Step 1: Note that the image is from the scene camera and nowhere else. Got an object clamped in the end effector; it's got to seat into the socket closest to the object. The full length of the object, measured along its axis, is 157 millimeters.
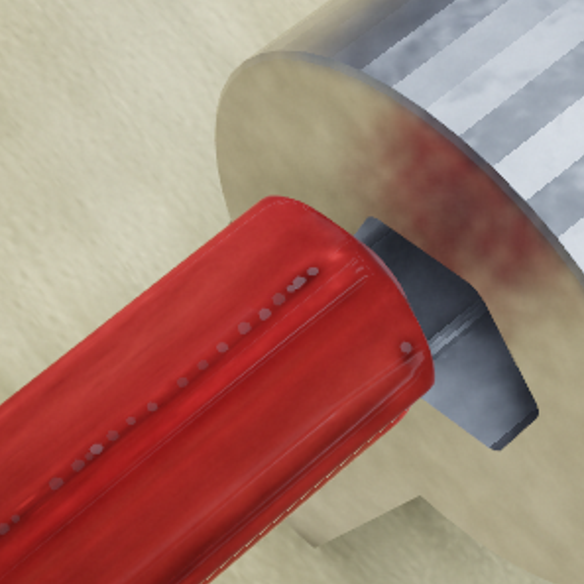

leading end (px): [373, 276]
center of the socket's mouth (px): [434, 336]
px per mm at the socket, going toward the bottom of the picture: 9.6
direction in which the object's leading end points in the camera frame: [0.70, -0.59, 0.41]
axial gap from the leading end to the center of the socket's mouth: 0.003 m
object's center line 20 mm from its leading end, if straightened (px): [229, 389]
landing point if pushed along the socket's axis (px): [394, 259]
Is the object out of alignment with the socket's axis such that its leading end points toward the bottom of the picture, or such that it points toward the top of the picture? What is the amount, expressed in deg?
1° up
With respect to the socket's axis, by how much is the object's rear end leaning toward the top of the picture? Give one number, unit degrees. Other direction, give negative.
-1
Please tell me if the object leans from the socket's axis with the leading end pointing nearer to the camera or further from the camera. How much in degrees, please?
2° nearer
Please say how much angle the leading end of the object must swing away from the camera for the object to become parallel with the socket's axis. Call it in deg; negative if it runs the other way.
2
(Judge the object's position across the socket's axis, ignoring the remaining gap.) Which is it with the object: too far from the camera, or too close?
Too close to the camera, 4 mm.
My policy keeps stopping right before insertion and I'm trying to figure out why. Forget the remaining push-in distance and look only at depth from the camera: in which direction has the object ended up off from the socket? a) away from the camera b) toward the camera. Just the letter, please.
b
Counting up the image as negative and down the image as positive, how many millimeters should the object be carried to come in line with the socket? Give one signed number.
+9 mm
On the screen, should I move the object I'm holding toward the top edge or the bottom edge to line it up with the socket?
bottom
